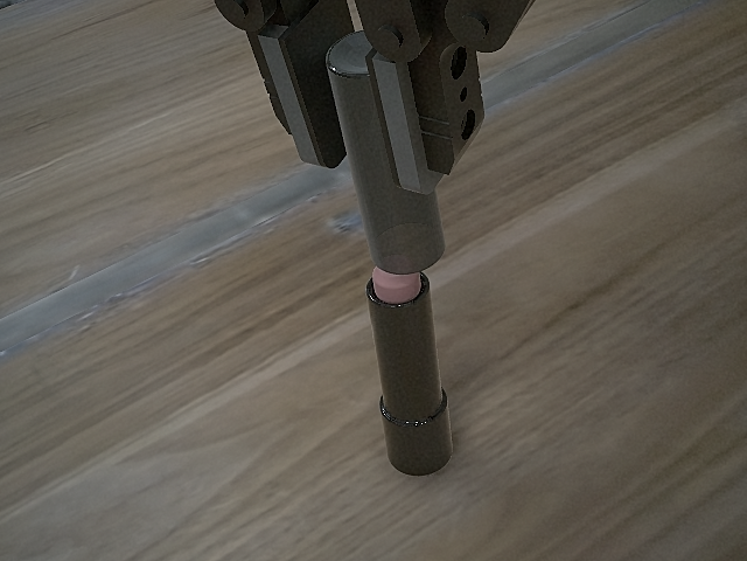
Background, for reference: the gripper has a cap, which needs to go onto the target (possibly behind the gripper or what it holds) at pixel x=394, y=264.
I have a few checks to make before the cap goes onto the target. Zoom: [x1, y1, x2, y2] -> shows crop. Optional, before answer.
[300, 150, 470, 320]
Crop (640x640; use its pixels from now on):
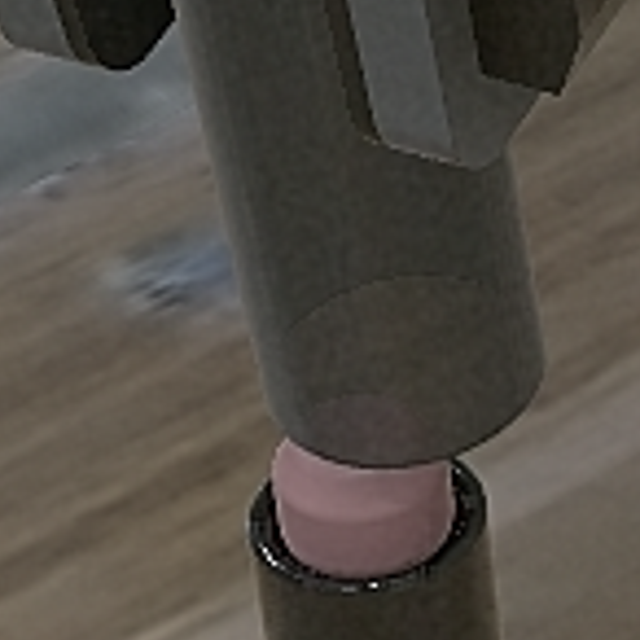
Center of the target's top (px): (354,429)
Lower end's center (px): (404,369)
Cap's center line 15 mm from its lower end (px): (369,195)
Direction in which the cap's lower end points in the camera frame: [0.17, 0.70, 0.69]
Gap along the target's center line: 3 mm
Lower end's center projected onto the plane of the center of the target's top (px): (408,402)
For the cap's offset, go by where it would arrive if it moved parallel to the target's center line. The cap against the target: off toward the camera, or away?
away
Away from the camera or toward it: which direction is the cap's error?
Away from the camera.
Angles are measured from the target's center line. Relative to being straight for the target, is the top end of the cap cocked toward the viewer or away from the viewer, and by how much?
Toward the viewer, 5°
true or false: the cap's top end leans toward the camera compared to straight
true
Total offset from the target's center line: 4 mm
